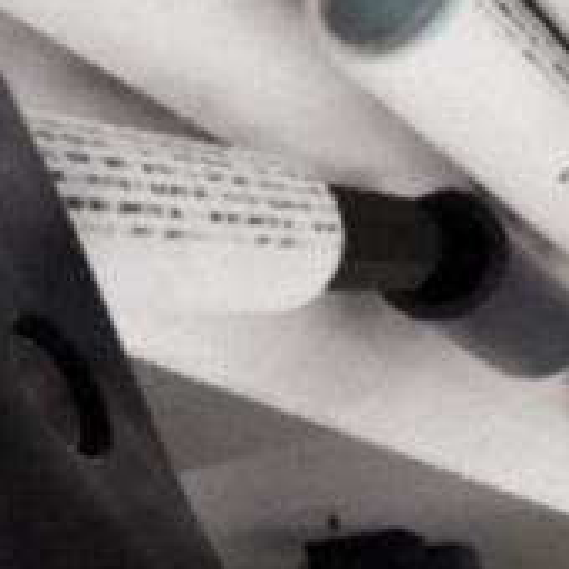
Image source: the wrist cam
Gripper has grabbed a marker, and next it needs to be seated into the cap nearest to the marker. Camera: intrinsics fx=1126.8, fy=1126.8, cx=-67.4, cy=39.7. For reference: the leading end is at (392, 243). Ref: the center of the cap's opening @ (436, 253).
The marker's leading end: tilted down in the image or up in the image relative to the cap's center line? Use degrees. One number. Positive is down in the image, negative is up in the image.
-15

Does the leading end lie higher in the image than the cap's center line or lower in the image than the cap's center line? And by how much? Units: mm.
lower, 1 mm

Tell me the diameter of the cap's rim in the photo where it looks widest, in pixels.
109 px

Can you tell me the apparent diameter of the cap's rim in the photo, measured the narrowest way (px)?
101 px

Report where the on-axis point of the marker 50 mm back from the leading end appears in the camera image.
(221, 228)

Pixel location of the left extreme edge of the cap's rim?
(384, 266)

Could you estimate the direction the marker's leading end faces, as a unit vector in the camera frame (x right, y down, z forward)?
[0.67, 0.16, 0.72]

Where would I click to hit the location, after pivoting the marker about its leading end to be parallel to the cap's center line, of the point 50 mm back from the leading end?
(217, 109)

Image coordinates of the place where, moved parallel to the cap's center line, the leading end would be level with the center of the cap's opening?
(417, 262)

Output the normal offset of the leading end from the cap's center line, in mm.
3 mm
